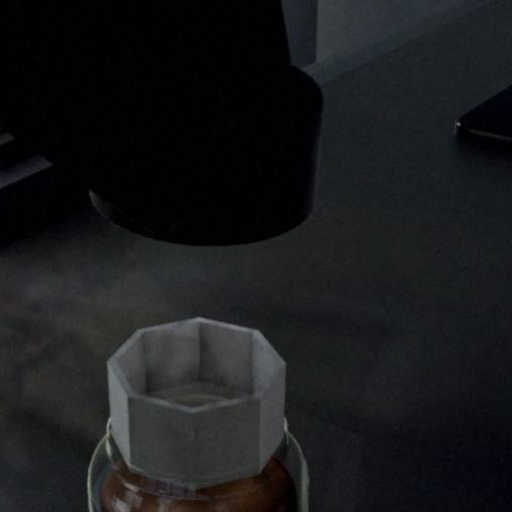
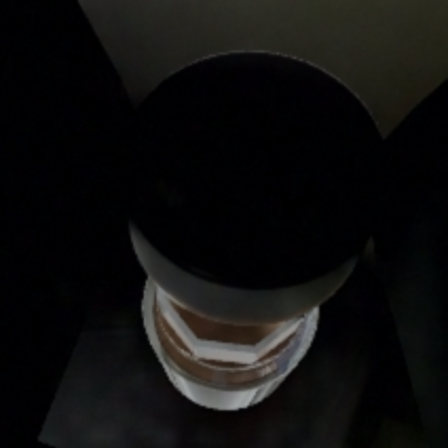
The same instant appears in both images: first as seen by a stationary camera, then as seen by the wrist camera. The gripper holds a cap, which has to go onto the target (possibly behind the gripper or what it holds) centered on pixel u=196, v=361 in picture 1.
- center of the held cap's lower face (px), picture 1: [202, 193]
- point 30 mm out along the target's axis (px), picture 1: [192, 207]
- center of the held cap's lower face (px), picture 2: [247, 213]
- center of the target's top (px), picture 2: [234, 278]
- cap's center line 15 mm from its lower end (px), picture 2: [254, 169]
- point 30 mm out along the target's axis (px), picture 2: [241, 231]
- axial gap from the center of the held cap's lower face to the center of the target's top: 33 mm
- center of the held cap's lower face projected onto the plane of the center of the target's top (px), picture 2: [238, 269]
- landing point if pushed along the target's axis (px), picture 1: [205, 366]
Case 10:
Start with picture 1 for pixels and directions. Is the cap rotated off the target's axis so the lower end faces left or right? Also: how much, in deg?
left, 3.4°
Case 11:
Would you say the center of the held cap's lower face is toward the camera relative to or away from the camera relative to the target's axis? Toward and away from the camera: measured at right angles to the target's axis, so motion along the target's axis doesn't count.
toward
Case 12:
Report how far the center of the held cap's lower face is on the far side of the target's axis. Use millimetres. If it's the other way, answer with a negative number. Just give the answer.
-1
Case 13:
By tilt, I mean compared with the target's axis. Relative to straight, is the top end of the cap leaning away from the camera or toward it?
It leans 1.6 degrees toward the camera.
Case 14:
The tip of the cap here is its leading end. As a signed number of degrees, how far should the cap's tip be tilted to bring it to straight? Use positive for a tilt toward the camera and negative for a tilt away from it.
+1.6°
